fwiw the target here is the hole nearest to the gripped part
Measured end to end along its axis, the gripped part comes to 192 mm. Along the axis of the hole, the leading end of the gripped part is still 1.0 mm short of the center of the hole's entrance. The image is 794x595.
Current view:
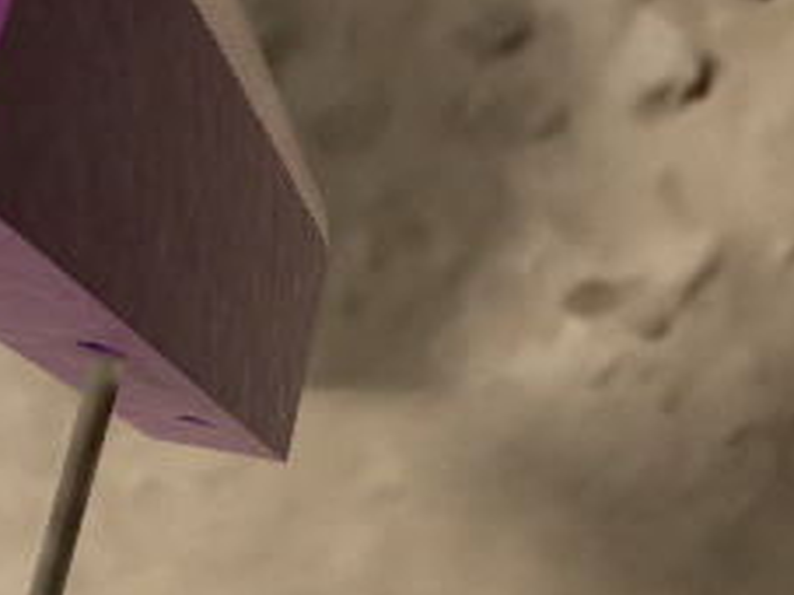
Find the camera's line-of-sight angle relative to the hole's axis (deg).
78°

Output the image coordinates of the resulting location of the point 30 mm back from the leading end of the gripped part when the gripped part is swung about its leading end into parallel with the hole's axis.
[58, 566]

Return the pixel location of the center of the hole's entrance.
[97, 347]

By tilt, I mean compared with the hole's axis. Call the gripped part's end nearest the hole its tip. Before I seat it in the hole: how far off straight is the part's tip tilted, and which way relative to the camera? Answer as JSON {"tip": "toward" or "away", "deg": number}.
{"tip": "toward", "deg": 9}

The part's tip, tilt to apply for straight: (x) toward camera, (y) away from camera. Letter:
y

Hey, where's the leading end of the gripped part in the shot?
[109, 361]

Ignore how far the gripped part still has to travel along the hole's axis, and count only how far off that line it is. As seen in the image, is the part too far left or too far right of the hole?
Too far right

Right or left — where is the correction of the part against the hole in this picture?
Left

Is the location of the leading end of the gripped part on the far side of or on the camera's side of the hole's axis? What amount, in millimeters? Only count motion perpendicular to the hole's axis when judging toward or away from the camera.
Hard to tell from this view: somewhere between 4.0 mm to the camera's side and 7.0 mm to the far side. A closer look or another angle would help.

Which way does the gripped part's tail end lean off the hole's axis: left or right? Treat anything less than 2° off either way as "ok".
ok
